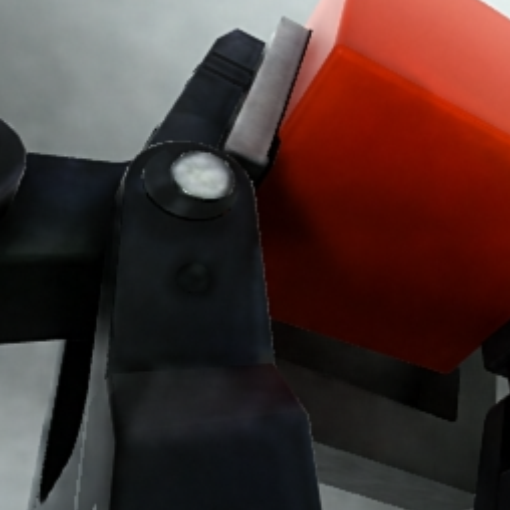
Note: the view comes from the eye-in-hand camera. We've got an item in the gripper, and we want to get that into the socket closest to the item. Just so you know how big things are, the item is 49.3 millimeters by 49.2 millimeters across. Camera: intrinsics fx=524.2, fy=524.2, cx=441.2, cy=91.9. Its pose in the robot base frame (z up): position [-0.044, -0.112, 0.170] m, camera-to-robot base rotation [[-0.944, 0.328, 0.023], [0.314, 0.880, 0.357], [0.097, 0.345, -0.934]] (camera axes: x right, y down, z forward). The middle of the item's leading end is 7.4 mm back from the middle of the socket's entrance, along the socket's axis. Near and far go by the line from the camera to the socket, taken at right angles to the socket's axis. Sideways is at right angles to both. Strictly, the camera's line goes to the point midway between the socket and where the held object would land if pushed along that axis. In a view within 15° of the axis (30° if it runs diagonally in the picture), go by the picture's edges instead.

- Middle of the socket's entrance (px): [370, 261]
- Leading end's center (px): [341, 227]
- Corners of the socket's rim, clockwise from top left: [302, 131], [472, 217], [456, 424], [209, 332]
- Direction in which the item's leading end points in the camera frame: [-0.56, 0.71, 0.42]
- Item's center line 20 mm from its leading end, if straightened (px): [387, 174]
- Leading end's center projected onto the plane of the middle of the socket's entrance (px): [326, 243]
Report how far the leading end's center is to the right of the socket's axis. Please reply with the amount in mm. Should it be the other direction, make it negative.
-9
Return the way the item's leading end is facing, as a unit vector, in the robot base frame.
[0.78, 0.60, -0.20]
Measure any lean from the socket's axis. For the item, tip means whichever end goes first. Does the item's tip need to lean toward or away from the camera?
It needs to lean away from the camera.
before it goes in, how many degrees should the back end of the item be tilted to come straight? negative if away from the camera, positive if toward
+10°
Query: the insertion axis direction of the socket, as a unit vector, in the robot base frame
[0.72, 0.59, -0.37]
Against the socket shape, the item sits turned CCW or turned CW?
CCW
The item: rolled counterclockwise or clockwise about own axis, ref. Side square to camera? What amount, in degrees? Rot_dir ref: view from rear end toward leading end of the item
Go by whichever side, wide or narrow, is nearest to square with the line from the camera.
Counterclockwise, 23 deg
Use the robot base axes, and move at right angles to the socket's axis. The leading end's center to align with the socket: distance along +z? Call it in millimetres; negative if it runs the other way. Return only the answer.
0
